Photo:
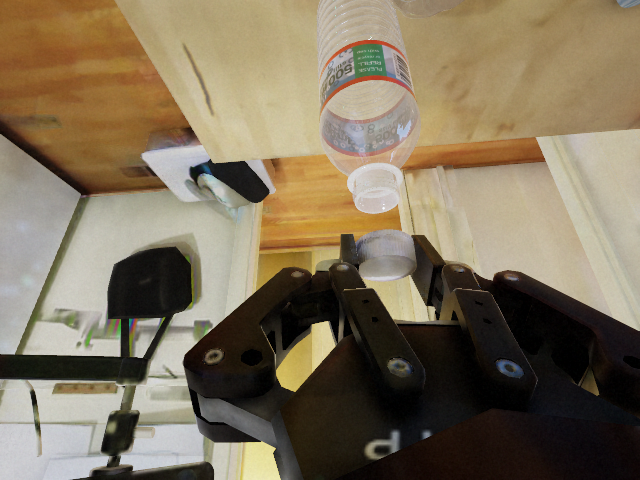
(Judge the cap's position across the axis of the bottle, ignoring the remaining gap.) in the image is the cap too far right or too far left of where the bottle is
too far right
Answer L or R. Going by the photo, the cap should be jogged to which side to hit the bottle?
L
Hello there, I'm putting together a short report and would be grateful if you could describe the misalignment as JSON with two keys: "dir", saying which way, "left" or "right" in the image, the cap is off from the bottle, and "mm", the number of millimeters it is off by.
{"dir": "right", "mm": 0.9}
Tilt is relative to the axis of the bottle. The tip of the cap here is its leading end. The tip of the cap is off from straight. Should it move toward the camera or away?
toward
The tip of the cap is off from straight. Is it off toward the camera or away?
away
